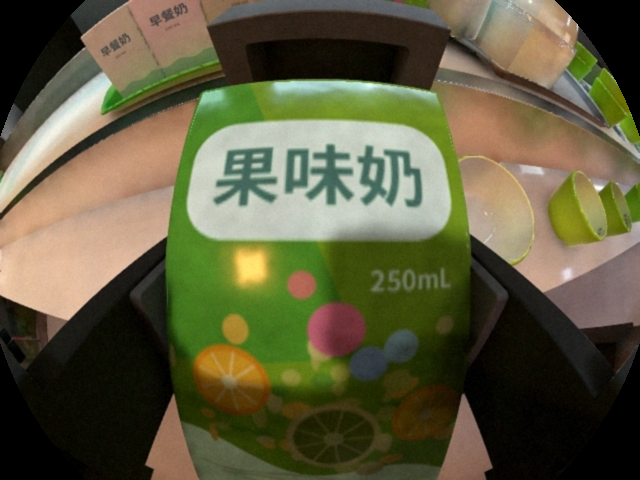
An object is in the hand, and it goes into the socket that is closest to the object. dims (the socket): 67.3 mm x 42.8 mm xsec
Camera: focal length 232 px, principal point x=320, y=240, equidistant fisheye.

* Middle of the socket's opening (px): x=326, y=80
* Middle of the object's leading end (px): x=319, y=123
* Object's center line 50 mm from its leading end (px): x=318, y=285
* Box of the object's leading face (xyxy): [199, 89, 439, 157]
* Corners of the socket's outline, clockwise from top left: x=242, y=44, x=411, y=47, x=392, y=120, x=263, y=114
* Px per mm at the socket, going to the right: 2.3
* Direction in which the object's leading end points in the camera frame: [0.01, -0.99, 0.15]
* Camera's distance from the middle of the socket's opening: 11.0 cm
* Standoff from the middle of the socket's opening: 36 mm
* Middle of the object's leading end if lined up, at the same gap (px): x=317, y=135
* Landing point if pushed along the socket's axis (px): x=327, y=68

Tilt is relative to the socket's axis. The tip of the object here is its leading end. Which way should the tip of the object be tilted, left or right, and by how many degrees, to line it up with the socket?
Right, 6 degrees

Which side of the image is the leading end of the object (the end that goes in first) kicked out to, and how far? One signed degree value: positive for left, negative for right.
6°

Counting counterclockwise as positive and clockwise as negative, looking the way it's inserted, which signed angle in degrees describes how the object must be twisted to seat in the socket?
3°

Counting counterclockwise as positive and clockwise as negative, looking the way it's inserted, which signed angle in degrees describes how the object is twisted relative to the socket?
-3°

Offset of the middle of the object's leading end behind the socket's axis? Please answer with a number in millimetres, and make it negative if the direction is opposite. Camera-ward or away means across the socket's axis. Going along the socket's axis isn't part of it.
-6

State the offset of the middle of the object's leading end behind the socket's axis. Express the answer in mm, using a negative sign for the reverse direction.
-6

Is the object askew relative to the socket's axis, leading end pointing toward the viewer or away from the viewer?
Toward

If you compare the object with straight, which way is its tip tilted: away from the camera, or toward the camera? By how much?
Toward the camera, 8 degrees
